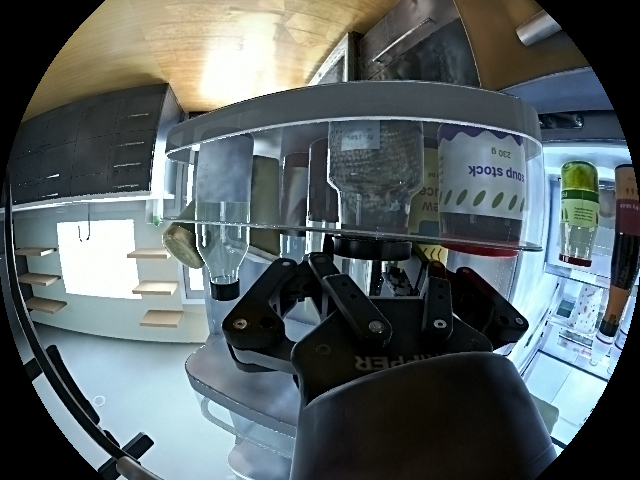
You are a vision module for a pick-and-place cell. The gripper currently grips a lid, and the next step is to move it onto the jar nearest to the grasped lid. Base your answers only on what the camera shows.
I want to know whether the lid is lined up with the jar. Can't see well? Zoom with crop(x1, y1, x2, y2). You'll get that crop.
crop(300, 160, 450, 310)
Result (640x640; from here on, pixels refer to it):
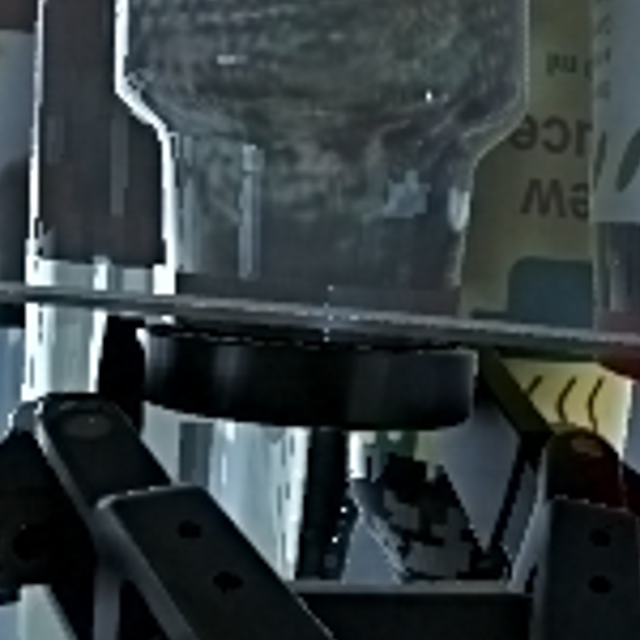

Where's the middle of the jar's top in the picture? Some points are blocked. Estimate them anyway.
(307, 323)

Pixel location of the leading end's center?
(306, 337)

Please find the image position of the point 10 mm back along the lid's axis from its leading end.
(301, 395)

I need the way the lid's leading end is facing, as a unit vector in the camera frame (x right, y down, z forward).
[0.06, -1.00, -0.06]

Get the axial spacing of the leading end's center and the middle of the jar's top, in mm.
2.3 mm

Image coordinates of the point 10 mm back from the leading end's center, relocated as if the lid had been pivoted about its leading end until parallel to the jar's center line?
(301, 394)

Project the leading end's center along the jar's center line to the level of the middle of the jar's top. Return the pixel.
(307, 323)

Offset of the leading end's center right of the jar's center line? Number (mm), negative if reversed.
0.0

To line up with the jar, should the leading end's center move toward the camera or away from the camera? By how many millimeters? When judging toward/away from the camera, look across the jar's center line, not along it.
Can't tell exactly from this view: somewhere between 25.0 mm toward and 4.0 mm away. A closer look or another angle would help.

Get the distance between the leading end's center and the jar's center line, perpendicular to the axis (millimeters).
0.3 mm
